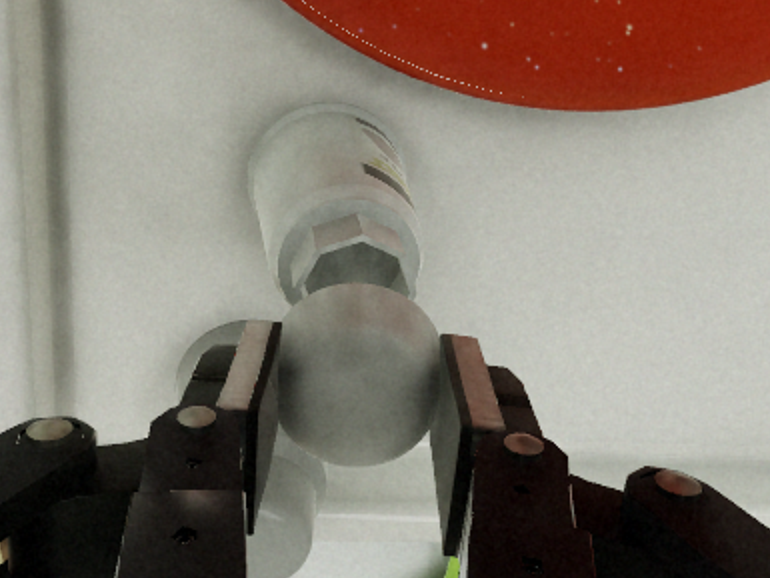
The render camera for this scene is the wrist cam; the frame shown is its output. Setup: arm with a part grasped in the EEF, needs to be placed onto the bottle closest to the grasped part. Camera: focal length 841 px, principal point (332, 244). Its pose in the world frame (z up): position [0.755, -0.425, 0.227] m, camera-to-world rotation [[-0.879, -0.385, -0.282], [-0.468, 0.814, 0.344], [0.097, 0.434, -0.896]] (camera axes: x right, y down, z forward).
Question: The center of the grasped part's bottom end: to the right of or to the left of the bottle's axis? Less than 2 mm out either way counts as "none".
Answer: Left
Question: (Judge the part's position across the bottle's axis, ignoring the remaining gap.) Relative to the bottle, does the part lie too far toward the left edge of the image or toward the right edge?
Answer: It lies too far toward the left edge.
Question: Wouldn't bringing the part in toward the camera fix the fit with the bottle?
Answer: Yes
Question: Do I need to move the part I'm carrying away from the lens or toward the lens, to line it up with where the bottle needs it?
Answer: I need to move it toward the lens.
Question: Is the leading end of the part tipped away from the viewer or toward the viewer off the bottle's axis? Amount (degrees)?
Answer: 4° away
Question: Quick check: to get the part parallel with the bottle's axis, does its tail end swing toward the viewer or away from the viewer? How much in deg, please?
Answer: 4° away
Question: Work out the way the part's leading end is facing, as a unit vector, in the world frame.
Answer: [-0.15, -0.04, -0.99]
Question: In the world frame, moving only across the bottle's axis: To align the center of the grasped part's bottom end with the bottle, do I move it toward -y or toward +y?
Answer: -y
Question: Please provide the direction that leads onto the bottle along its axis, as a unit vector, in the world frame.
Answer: [0.00, 0.00, -1.00]
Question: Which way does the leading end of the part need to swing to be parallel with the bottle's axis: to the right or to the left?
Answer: Left
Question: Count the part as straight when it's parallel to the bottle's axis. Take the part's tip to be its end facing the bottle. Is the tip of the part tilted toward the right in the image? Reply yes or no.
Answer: yes
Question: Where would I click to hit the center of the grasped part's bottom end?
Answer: (356, 359)
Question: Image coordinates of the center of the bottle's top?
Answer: (355, 291)
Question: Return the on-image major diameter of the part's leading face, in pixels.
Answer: 171
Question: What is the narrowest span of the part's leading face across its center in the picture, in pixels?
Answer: 146
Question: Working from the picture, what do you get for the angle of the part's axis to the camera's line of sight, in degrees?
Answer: 32
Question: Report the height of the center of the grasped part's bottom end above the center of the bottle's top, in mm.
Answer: 23
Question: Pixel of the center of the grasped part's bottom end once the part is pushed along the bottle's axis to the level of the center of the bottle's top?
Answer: (343, 298)
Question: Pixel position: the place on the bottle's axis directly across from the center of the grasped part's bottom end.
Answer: (370, 351)
